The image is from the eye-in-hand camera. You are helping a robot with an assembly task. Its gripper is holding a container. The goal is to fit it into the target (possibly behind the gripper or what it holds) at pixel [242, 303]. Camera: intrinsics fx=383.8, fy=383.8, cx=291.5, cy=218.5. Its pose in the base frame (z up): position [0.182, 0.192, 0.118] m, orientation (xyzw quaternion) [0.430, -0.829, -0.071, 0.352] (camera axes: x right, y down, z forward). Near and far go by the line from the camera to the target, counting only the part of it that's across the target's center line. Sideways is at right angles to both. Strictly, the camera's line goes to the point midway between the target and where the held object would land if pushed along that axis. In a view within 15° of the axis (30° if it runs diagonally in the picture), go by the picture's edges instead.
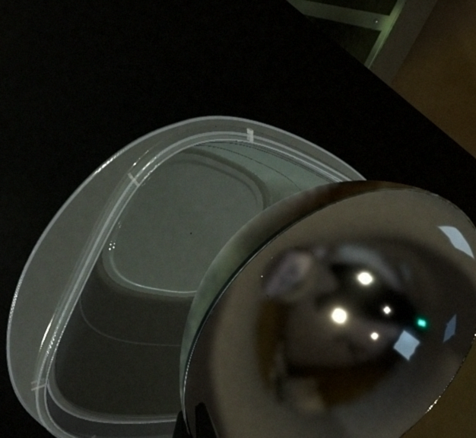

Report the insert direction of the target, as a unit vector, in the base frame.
[0.00, 0.00, -1.00]
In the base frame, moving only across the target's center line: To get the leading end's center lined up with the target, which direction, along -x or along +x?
+x
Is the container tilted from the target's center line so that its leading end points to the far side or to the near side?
Far side
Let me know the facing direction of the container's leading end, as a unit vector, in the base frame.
[-0.15, -0.05, -0.99]
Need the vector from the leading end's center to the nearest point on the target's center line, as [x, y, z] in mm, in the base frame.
[1.8, 26.1, 0.0]
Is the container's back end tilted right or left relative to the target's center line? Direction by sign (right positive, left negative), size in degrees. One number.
-2.9
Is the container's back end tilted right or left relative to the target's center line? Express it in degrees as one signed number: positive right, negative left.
-2.9
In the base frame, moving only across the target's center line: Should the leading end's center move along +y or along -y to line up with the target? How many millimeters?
+y, 26.1 mm
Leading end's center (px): (290, 274)
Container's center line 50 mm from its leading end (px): (345, 337)
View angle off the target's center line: 46.1 degrees
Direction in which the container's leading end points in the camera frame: [-0.42, -0.35, 0.84]
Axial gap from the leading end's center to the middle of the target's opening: 3.6 mm
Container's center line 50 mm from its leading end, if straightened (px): (357, 342)
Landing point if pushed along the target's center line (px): (286, 270)
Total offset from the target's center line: 26.2 mm
